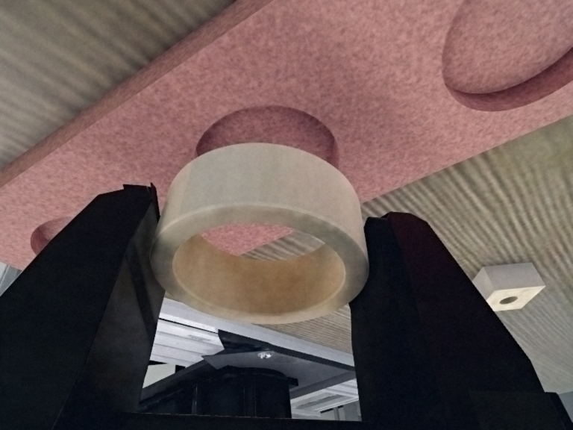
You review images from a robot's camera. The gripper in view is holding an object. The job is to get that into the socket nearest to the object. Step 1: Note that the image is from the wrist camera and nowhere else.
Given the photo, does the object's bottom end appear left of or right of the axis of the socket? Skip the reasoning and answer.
left
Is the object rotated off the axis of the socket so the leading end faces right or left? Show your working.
Leading end at x=264, y=217
10 mm back along its center line: x=261, y=256
If it were straight, that would be at x=267, y=256
The difference has a component of 5.7 px left
At about 5.11 px/mm, that's 5.7 / 5.11 = 1.1 mm
Its rear end leans asin(1.1 / 10) = 6° that way, so its leading end points right
Answer: right
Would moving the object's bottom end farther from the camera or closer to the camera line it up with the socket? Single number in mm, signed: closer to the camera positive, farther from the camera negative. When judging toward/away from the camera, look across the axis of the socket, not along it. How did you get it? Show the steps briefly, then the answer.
Leading end at x=264, y=217, socket at x=268, y=167
Gap along the axis ≈ 33.4 mm
Pushed straight in, it lands at x=257, y=121
Its miss has a component of 46.8 px closer to the camera
Scale that way ≈ 2.69 px/mm
Offset = 46.8 / 2.69 = 17.4 mm
Answer: -17.4
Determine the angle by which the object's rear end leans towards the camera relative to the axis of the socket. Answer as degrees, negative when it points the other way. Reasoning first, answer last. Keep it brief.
Leading end at x=264, y=217
10 mm back along its center line: x=261, y=256
If it were straight, that would be at x=267, y=256
The difference has a component of 1.0 px closer to the camera
At about 2.77 px/mm, that's 1.0 / 2.77 = 0.4 mm
Its rear end leans asin(0.4 / 10) = 2° that way, so its leading end points farther from the camera
Answer: 2
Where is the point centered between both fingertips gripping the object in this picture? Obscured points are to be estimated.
x=263, y=230
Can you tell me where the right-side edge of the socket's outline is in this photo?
x=339, y=162
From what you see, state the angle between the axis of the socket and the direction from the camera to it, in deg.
44°
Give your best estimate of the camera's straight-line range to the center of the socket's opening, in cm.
11.4 cm
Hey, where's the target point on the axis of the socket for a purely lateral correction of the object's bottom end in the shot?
x=276, y=259
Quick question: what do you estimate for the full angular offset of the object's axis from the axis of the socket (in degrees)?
7°
